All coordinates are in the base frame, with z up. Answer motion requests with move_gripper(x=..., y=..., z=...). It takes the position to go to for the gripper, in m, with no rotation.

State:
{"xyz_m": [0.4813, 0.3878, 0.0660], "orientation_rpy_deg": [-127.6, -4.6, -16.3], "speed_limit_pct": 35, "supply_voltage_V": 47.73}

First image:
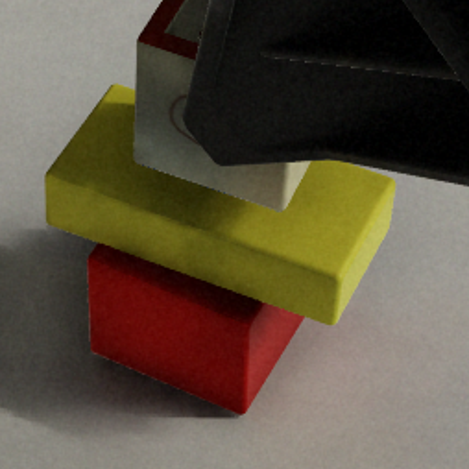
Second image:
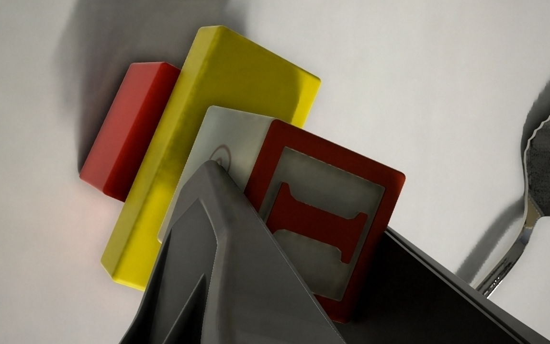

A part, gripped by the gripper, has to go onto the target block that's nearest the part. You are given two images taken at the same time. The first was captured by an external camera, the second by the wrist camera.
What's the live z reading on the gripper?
0.0660
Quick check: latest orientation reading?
[-127.6, -4.6, -16.3]
